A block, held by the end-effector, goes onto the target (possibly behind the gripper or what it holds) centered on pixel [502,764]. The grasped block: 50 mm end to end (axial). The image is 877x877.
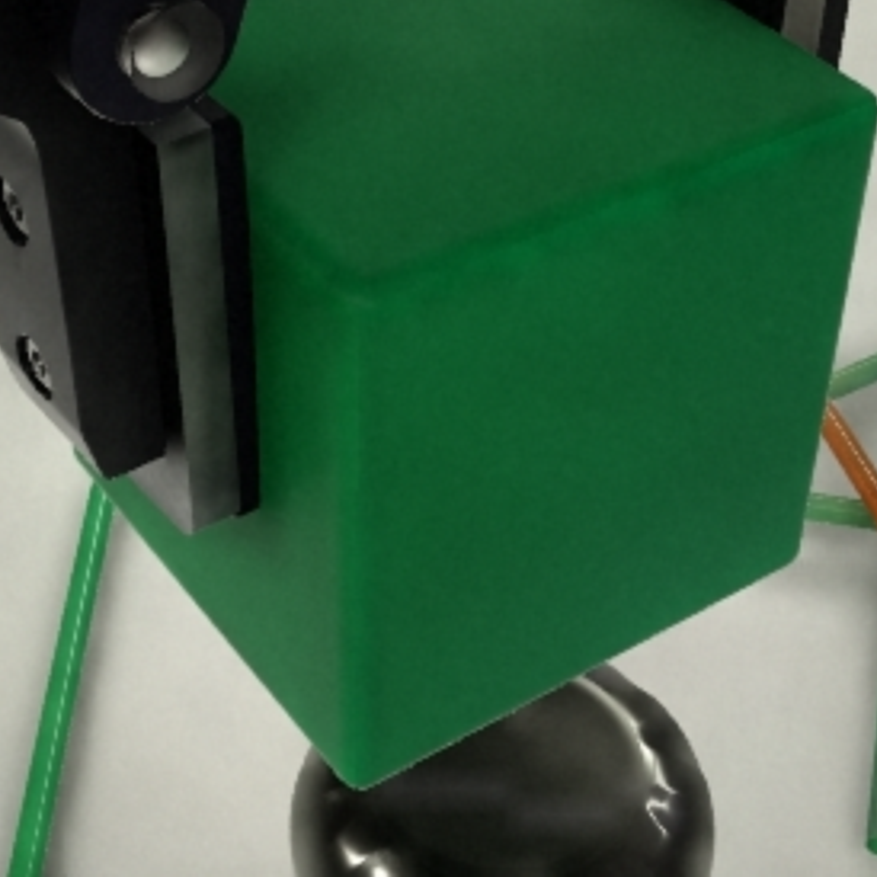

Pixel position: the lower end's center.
[427, 511]
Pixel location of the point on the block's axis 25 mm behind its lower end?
[434, 297]
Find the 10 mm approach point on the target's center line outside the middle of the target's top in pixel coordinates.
[504, 699]
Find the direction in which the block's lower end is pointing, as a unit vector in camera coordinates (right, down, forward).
[-0.02, 0.80, 0.60]
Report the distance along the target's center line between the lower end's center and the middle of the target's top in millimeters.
26 mm
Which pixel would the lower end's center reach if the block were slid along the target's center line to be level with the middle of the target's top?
[429, 691]
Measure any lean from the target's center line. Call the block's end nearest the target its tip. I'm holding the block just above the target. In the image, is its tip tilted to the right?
No
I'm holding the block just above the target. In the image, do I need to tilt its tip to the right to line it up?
Yes
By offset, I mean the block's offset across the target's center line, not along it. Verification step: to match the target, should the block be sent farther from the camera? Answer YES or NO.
NO
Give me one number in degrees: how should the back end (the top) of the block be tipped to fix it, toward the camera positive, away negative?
+3°
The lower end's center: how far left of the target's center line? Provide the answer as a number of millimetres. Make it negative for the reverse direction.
+7
